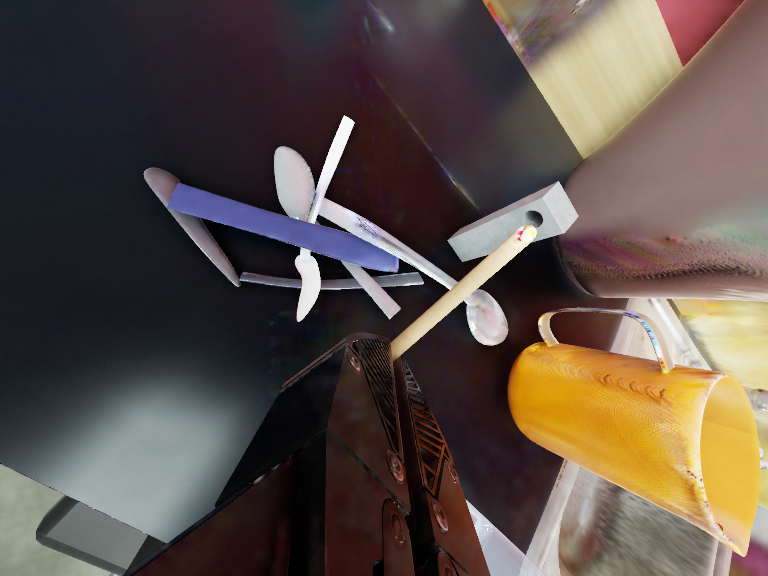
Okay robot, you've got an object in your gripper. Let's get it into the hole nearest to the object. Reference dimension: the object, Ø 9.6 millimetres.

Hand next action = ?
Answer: Tilt the object's tail end 4° right and 11° toward the camera, pivoting on its leading end. Shift the object 3.3 mm left. Then slide it straight in.
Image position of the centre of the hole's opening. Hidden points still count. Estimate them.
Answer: [532, 219]
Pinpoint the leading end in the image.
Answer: [532, 228]
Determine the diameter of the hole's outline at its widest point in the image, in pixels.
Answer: 21 px
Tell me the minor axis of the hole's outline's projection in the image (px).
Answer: 17 px
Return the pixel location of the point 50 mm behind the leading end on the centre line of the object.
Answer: [464, 288]
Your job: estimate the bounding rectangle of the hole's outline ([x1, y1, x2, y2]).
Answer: [522, 210, 543, 228]
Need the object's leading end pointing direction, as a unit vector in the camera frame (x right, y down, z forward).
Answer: [0.76, -0.63, 0.14]
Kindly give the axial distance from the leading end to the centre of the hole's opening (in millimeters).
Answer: 5.8 mm
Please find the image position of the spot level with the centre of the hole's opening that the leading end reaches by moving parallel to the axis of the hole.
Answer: [537, 222]
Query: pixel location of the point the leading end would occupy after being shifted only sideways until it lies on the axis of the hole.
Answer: [527, 225]
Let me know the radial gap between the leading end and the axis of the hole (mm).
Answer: 3.3 mm
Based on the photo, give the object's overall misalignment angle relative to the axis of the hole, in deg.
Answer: 12°
